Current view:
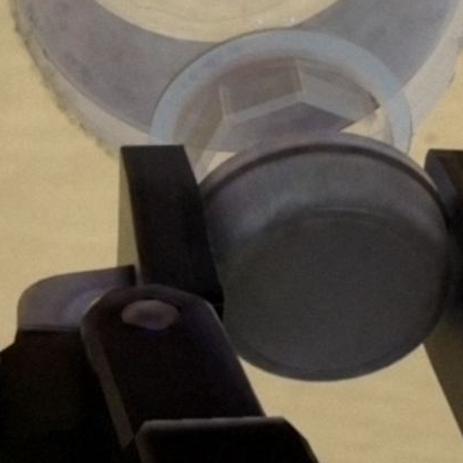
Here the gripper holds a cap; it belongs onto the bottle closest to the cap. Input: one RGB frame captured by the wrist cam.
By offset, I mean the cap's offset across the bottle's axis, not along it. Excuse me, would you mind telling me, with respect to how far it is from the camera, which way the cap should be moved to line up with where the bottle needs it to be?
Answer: Nearer the camera
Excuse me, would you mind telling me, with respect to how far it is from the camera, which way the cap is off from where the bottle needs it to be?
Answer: Too far from the camera
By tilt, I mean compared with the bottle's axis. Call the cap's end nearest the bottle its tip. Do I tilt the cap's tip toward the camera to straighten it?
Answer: Yes.
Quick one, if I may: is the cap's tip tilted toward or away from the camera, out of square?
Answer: Away
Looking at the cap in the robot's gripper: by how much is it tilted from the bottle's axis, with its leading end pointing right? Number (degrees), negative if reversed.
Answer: -1
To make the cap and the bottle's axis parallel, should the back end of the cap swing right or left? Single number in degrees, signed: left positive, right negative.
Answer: 1
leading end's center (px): (309, 235)
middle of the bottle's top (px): (293, 181)
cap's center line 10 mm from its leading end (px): (323, 290)
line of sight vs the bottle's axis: 36°
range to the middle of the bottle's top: 16.9 cm
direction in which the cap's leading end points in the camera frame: [-0.01, -0.52, 0.85]
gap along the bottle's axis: 7.5 mm
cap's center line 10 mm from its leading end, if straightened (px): (322, 292)
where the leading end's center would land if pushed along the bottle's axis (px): (300, 196)
